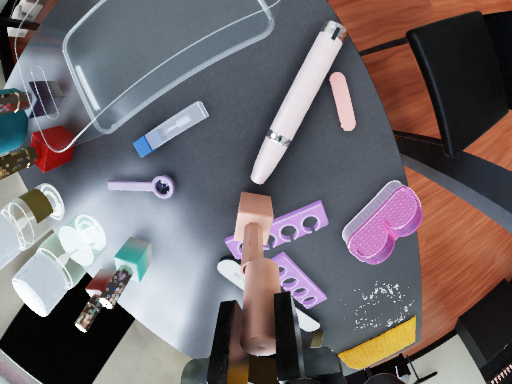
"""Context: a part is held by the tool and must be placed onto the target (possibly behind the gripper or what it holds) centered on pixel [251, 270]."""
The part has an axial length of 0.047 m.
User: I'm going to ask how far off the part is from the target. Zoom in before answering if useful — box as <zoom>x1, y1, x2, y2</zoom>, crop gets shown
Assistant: <zoom>190, 210, 310, 330</zoom>
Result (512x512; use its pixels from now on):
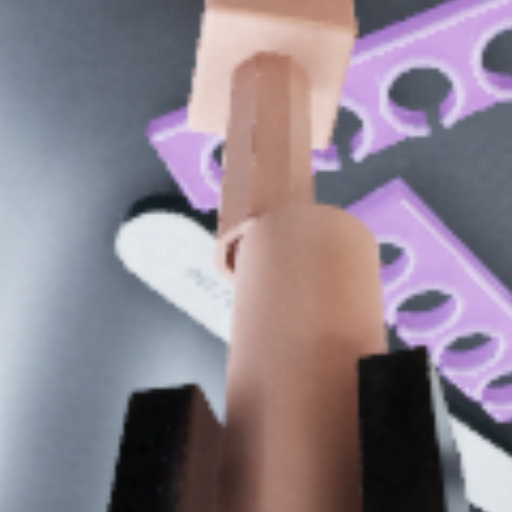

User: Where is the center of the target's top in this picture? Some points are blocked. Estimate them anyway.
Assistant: (264, 258)

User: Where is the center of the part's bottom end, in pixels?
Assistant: (308, 258)

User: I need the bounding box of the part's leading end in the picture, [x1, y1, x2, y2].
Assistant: [237, 203, 379, 309]

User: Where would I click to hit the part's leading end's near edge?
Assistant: (309, 203)

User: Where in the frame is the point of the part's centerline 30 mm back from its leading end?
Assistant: (307, 445)

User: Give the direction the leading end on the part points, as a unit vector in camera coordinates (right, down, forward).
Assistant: [0.02, -0.36, 0.93]

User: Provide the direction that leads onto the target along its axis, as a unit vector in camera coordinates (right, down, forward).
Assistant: [0.00, -0.38, 0.92]

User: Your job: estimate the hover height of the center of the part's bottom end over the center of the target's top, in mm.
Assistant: 4.2 mm

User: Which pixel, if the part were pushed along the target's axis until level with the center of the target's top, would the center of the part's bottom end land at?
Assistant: (307, 237)

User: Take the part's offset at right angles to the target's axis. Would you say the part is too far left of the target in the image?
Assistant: No

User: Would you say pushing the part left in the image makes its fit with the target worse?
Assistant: No

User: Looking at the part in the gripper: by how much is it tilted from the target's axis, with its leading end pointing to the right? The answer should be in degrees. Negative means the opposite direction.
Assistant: 1.3

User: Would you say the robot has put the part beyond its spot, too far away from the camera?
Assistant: No

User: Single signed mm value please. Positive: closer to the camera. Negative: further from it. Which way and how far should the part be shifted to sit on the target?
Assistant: -3.6

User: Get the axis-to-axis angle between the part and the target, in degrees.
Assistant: 1.9°

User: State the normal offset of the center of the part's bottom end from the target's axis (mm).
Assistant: 6.7 mm
